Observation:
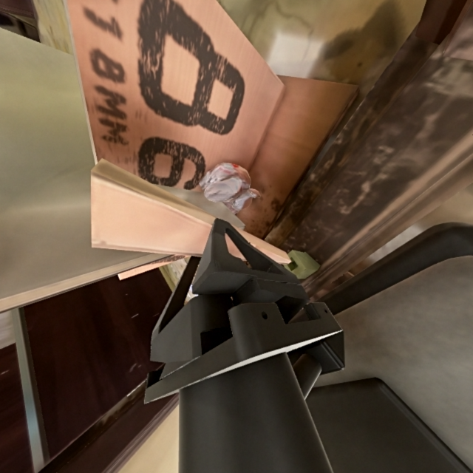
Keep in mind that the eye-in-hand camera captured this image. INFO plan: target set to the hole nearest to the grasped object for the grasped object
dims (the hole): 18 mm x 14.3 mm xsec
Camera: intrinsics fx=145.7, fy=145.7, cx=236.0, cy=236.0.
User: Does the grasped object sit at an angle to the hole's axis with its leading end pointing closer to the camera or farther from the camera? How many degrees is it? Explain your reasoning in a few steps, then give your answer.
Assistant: If it were straight, the grasped object would be seen about 31° from end-on
It's seen about 34° from end-on
Its back end leans 34 - 31 = 3° farther from the camera, so its leading end points closer to the camera
Answer: Closer, 3°
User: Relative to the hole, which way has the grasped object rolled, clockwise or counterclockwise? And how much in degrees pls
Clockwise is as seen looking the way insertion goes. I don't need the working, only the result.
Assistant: 0°
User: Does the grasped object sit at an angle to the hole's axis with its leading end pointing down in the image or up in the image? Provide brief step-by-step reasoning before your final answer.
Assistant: Leading end at [286, 258]
50 mm back along its center line: [264, 252]
If it were straight, that would be at [265, 255]
The difference has a component of 2.4 px up in the image
At about 0.77 px/mm, that's 2.4 / 0.77 = 3.1 mm
Its back end leans asin(3.1 / 50) = 4° that way, so its leading end points down in the image
Answer: Down
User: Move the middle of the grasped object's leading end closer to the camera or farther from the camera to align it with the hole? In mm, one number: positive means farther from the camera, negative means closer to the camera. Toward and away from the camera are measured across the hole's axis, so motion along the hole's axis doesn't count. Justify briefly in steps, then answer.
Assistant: Leading end at [286, 258], hole at [291, 264]
Gap along the axis ≈ 17.2 mm
Pushed straight in, it lands at [292, 259]
Its miss has a component of 0.4 px closer to the camera
Scale that way ≈ 0.59 px/mm
Offset = 0.4 / 0.59 = 0.7 mm
Answer: 0.7
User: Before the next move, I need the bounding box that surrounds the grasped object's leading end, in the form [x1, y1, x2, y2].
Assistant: [281, 252, 291, 264]
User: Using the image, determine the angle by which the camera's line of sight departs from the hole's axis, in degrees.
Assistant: 29°
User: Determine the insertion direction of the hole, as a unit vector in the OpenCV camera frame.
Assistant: [0.75, 0.18, 0.63]
